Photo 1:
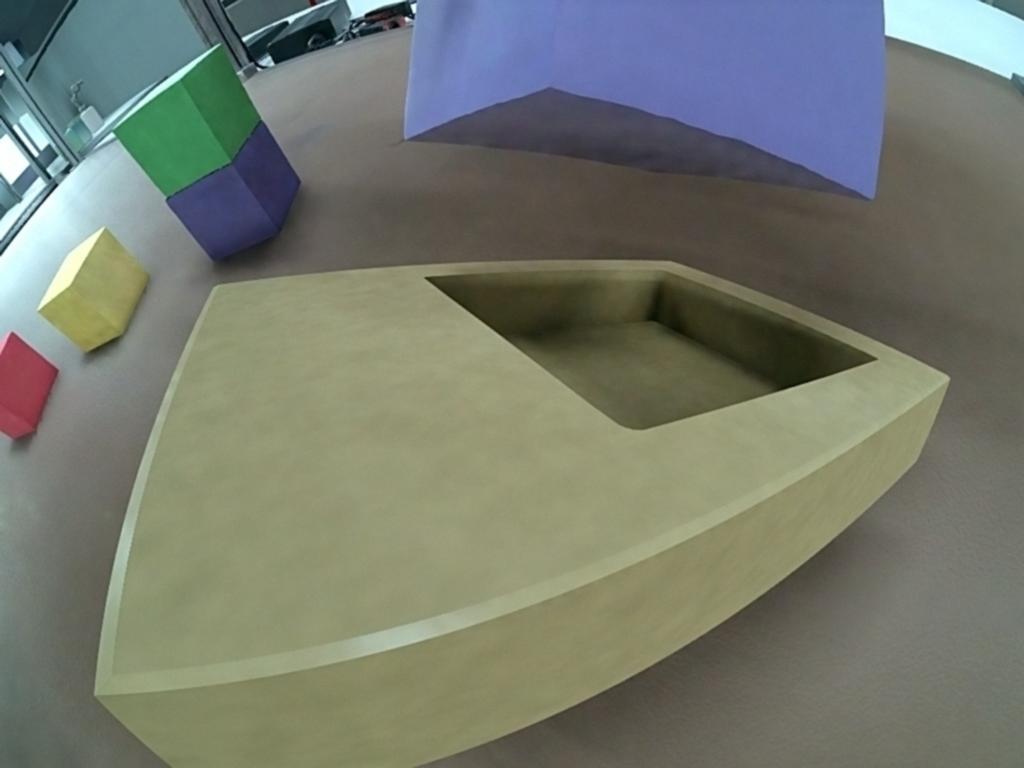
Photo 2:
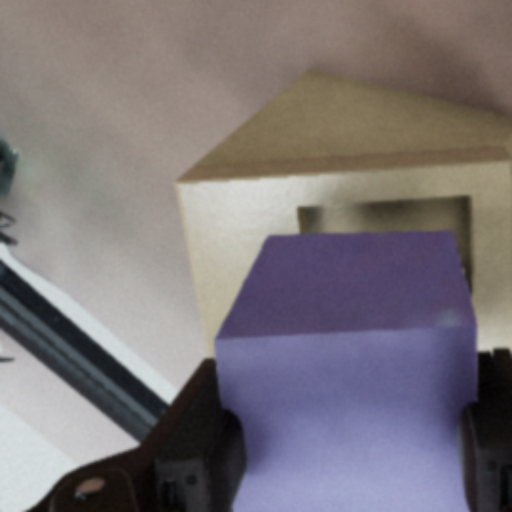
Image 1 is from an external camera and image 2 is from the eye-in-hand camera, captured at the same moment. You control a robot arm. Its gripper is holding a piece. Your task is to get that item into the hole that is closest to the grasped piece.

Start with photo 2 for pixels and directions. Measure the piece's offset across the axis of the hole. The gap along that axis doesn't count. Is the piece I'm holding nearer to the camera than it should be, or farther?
It's nearer than it should be.
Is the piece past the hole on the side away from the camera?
No
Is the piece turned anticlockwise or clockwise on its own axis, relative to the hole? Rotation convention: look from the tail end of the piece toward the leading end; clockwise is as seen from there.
Clockwise
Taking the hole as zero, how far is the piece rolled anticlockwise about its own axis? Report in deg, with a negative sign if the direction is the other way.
-3
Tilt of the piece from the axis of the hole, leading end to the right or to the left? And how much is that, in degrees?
Left, 1°
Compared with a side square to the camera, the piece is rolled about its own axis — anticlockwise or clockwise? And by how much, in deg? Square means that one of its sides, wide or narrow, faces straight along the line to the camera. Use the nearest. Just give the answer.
Anticlockwise, 6°
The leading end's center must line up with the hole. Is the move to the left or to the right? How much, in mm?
Right, 8.4 mm
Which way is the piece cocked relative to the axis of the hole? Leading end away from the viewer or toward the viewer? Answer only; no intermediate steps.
Away
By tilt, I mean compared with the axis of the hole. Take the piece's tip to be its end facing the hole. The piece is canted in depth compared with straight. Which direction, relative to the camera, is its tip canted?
Away from the camera
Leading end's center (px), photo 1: (627, 152)
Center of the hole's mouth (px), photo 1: (654, 310)
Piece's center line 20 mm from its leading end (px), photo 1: (637, 36)
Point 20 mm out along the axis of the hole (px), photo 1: (671, 197)
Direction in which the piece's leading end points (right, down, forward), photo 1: [-0.08, 0.92, 0.39]
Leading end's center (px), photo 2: (363, 310)
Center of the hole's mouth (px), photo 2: (390, 277)
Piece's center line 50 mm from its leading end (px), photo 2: (354, 416)
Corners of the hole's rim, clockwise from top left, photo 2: (296, 206), (472, 194), (477, 341), (315, 352)
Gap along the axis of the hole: 26.4 mm
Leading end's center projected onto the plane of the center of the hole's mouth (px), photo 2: (368, 272)
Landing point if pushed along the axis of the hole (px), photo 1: (609, 308)
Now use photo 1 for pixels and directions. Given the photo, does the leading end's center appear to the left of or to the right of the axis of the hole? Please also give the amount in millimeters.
Left, 7.8 mm
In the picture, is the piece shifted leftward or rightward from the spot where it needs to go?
It's shifted leftward.
